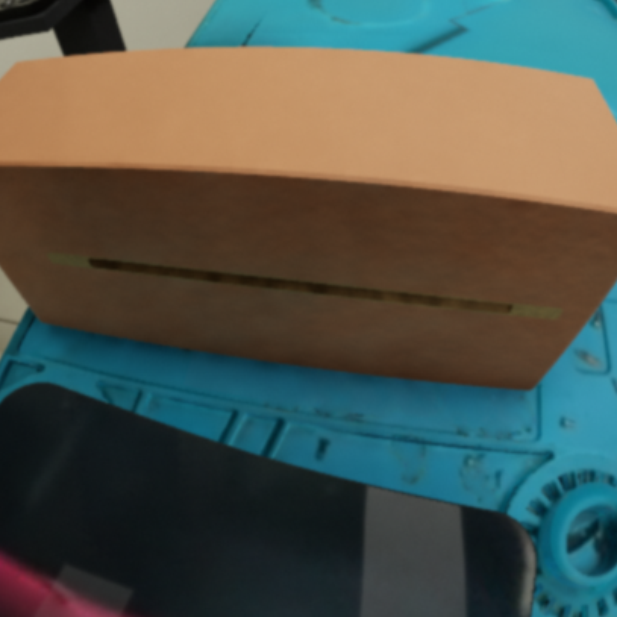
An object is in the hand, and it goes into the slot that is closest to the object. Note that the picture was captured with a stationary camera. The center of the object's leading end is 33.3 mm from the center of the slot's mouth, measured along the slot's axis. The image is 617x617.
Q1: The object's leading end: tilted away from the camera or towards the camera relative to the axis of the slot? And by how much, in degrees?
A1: 12° away
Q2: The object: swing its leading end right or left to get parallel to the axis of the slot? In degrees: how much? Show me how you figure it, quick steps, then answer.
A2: Leading end at x=260, y=454
10 mm back along its center line: x=233, y=518
If it were straight, that would be at x=242, y=525
The difference has a component of 10.6 px left
At about 7.82 px/mm, that's 10.6 / 7.82 = 1.4 mm
Its back end leans asin(1.4 / 10) = 8° that way, so its leading end points right
Answer: 8° left
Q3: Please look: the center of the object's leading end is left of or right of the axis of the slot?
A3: right
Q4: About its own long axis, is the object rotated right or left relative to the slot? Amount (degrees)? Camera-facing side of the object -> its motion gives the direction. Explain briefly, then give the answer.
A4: Across its leading end, its midline runs from x=40, y=378 to x=518, y=514
Matched to the slot, that would run from x=41, y=381 to x=520, y=512
So it's rolled about 1° right
Answer: 1° right
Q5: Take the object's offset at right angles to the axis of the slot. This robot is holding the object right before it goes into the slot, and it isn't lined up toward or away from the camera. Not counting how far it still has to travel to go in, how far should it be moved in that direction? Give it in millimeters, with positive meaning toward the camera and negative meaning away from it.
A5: -7.0 mm
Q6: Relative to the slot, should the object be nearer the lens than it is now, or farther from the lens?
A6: Farther
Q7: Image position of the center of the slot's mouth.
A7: x=290, y=285
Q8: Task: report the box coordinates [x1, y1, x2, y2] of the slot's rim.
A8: [88, 260, 510, 311]
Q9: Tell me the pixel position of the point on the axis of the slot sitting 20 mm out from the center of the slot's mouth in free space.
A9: x=269, y=386
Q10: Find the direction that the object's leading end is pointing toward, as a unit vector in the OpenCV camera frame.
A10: [0.40, -0.61, 0.69]
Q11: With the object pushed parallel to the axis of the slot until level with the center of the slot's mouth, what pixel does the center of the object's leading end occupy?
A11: x=300, y=263
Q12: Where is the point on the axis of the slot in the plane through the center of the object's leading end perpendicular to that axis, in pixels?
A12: x=250, y=465
